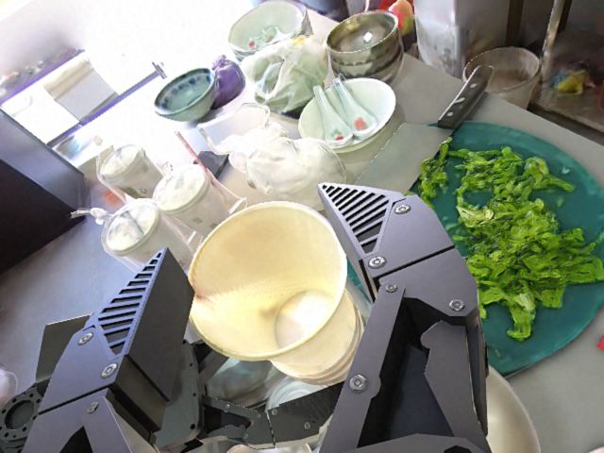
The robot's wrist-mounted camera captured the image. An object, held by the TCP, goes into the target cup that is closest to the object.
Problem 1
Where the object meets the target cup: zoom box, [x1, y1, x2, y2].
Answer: [130, 173, 410, 453]
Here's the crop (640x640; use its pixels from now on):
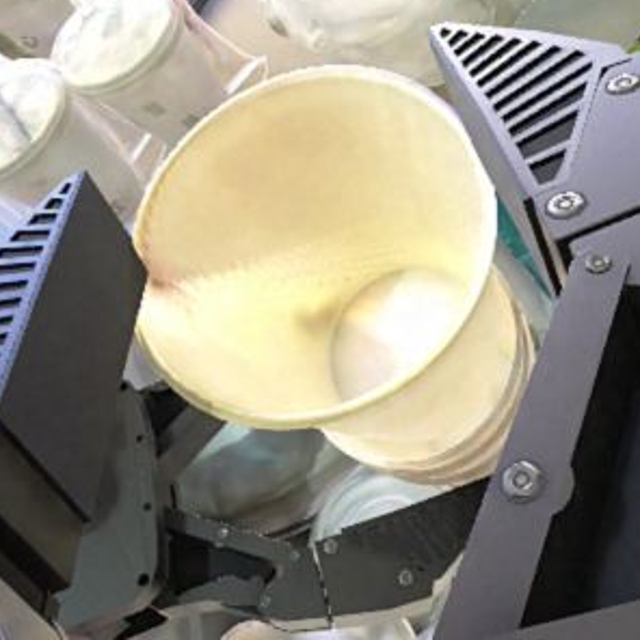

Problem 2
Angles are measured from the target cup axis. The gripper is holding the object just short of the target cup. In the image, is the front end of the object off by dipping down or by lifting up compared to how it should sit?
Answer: up

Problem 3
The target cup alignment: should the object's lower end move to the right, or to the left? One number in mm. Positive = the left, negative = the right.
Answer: 9.4

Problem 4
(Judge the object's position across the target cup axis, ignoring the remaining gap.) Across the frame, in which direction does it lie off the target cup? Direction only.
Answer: right

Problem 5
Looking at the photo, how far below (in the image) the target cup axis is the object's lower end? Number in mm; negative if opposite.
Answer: 10.7

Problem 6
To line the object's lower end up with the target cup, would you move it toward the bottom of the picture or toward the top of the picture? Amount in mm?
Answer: 10.7 mm up

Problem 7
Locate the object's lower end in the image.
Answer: (414, 352)

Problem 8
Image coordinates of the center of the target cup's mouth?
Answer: (405, 342)

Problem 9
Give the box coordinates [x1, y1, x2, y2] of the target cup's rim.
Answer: [304, 239, 514, 460]

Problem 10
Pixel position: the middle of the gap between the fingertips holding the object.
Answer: (280, 133)

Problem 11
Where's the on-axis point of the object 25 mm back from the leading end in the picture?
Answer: (393, 329)

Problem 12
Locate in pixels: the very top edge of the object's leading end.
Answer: (411, 272)

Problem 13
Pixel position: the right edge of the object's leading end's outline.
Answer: (498, 345)

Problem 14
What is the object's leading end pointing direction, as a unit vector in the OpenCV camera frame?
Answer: [0.25, 0.51, 0.82]

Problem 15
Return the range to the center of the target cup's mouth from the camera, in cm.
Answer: 27.7 cm

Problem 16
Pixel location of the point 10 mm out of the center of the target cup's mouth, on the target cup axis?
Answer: (395, 332)

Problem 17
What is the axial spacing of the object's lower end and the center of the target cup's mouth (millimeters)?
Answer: 18.8

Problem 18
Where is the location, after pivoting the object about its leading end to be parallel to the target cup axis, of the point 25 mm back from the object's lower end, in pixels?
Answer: (385, 325)

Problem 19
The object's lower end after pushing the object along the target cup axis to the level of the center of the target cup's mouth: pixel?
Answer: (432, 370)

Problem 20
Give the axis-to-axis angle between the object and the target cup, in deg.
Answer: 6
